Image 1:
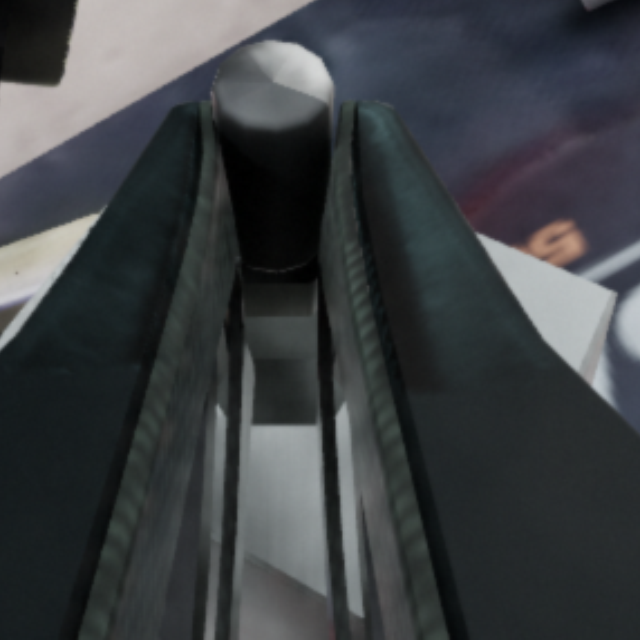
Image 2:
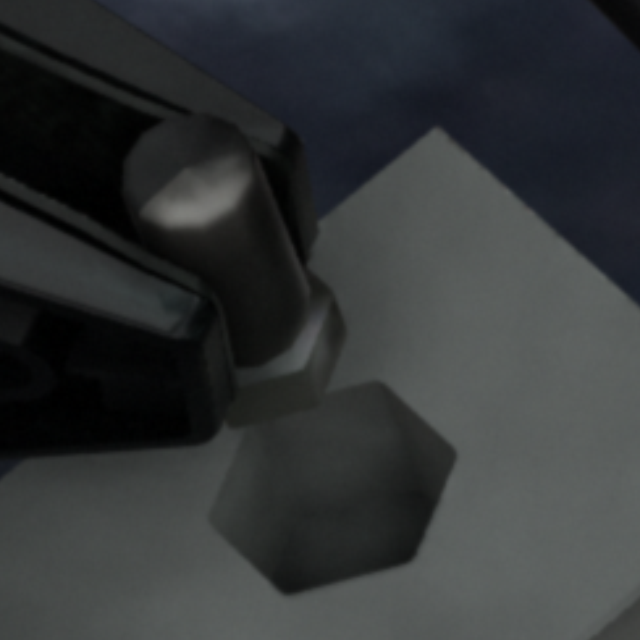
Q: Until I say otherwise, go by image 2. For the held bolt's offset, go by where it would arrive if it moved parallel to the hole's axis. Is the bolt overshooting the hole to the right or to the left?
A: left

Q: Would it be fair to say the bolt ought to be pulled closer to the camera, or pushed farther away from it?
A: pulled

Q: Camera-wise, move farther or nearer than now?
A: Nearer
